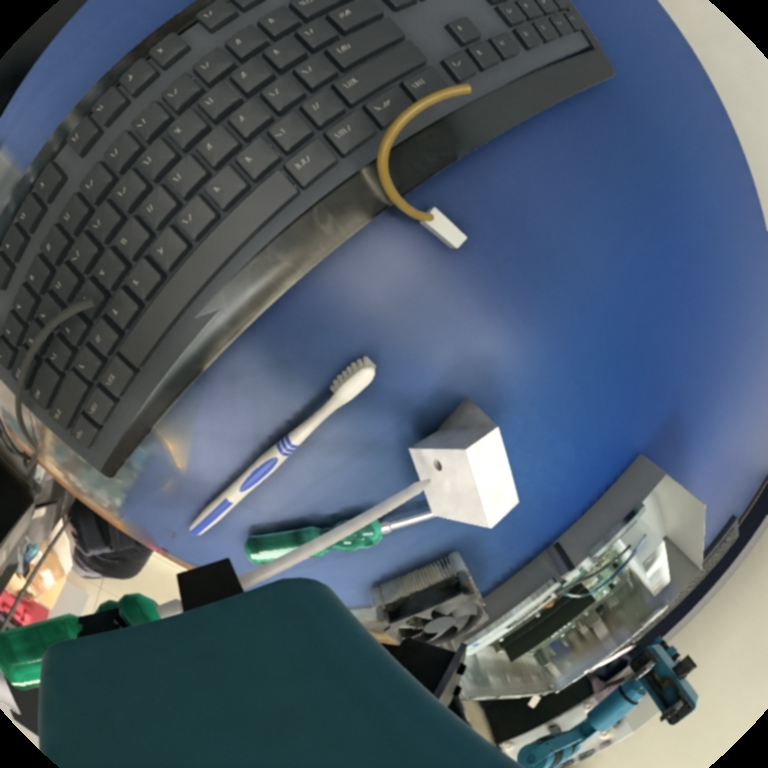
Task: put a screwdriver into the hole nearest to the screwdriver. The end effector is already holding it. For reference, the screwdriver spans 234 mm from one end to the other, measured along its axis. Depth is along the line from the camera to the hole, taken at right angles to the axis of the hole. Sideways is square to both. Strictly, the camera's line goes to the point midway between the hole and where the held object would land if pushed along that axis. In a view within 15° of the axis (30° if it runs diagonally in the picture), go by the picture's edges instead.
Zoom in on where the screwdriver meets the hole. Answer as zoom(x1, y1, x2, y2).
zoom(360, 410, 460, 510)
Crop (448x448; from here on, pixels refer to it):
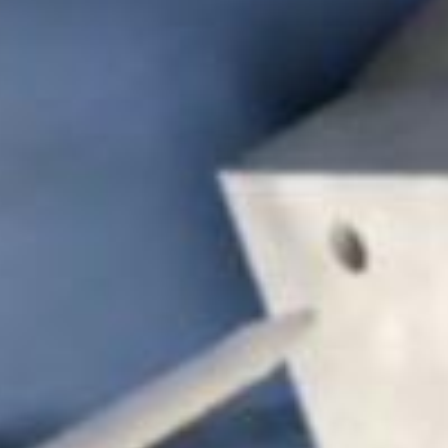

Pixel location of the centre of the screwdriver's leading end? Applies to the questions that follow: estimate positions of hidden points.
(314, 313)

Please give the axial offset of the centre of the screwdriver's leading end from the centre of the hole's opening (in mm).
3.1

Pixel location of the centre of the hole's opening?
(347, 247)

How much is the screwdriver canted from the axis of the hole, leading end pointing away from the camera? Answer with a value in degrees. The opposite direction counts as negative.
7

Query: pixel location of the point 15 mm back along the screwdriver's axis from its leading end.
(231, 364)

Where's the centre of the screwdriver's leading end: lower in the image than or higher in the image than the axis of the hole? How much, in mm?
4.6 mm lower

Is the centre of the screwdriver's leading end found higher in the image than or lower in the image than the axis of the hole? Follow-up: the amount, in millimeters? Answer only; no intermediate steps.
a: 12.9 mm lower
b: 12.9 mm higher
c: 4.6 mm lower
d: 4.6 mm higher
c

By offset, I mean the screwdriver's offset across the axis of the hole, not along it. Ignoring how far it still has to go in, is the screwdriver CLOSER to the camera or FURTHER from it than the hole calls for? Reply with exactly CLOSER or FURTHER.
FURTHER

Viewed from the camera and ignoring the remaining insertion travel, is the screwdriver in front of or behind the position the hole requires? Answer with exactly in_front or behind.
behind

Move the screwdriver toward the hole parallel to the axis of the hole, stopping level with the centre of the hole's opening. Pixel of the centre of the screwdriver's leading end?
(331, 302)
